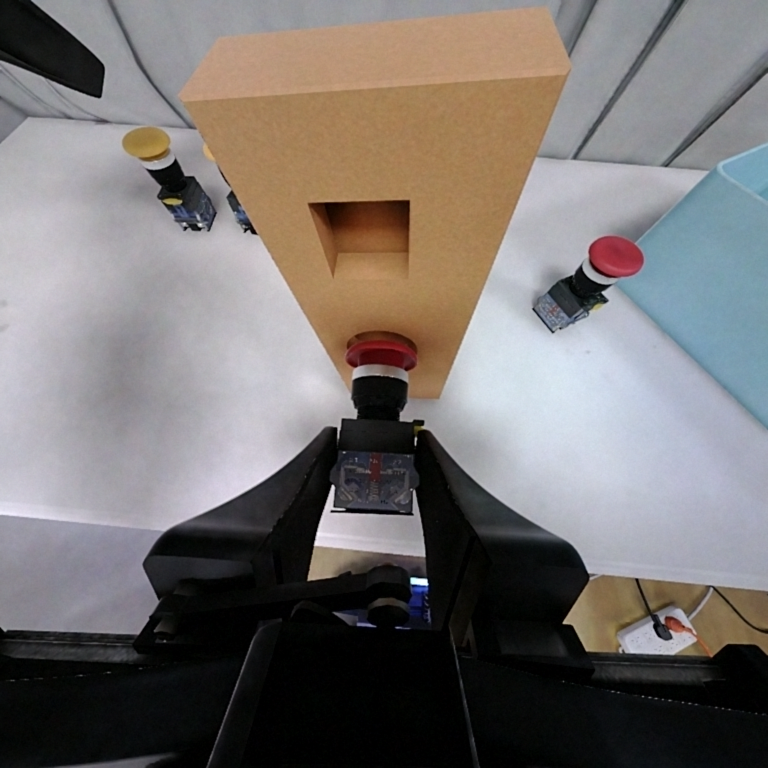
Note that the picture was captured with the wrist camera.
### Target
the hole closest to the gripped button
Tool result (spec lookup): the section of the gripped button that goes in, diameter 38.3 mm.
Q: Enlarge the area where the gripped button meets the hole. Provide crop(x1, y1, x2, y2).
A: crop(190, 190, 540, 540)
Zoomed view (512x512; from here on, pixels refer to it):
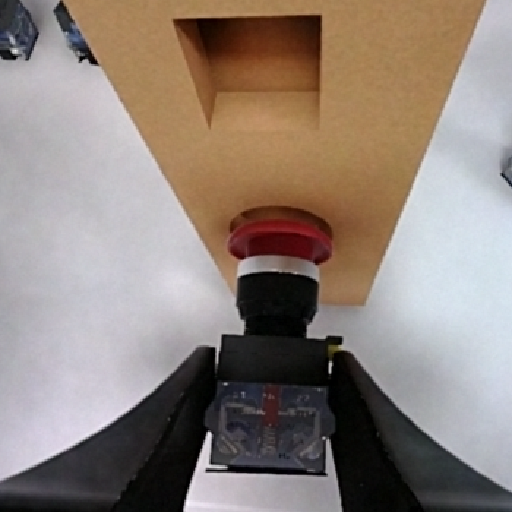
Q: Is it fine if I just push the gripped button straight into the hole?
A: Not yet. Swing the gripped button's back end 5.4° toward the viewer, pivoting on its leading end. Move the gripped button 5.2 mm away from the viewer. Then guide it straight in.
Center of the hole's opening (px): (280, 234)
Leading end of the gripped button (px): (280, 237)
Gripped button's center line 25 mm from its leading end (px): (276, 304)
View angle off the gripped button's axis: 67.0°
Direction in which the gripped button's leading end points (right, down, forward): [0.05, -0.96, 0.28]
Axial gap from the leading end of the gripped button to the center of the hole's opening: 3.9 mm
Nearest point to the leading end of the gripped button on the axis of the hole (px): (280, 243)
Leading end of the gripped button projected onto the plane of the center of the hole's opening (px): (281, 227)
